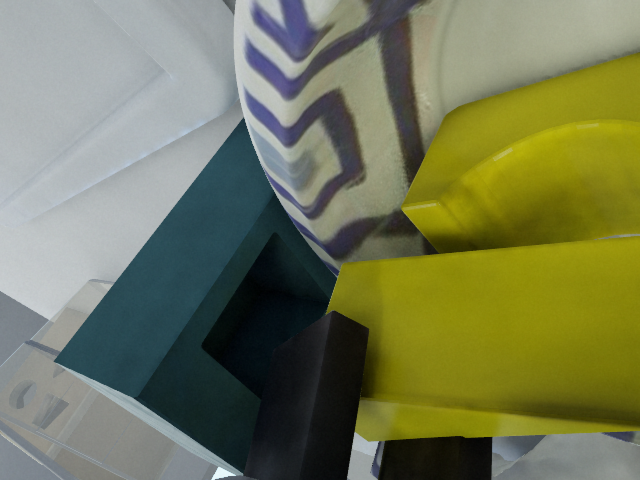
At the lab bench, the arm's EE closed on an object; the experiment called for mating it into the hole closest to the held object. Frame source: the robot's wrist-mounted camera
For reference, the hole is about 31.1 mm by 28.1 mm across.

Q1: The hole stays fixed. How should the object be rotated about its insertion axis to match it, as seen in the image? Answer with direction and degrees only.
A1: clockwise 4 degrees
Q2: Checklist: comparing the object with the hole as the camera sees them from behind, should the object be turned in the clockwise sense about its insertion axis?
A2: Yes
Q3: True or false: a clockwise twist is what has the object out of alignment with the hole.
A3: False
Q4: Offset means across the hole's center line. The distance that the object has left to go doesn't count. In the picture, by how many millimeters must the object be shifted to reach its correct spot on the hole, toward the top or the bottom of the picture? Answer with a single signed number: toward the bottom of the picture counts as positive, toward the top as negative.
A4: -2.7 mm
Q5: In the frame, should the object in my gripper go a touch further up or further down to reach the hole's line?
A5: up
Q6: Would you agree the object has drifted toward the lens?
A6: No
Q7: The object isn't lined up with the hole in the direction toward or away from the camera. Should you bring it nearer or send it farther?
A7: Nearer
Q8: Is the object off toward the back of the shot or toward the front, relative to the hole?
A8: Toward the back
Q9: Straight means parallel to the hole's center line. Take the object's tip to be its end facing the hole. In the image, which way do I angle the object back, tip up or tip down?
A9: Tip up
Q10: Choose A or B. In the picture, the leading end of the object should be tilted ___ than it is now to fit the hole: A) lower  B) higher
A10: B
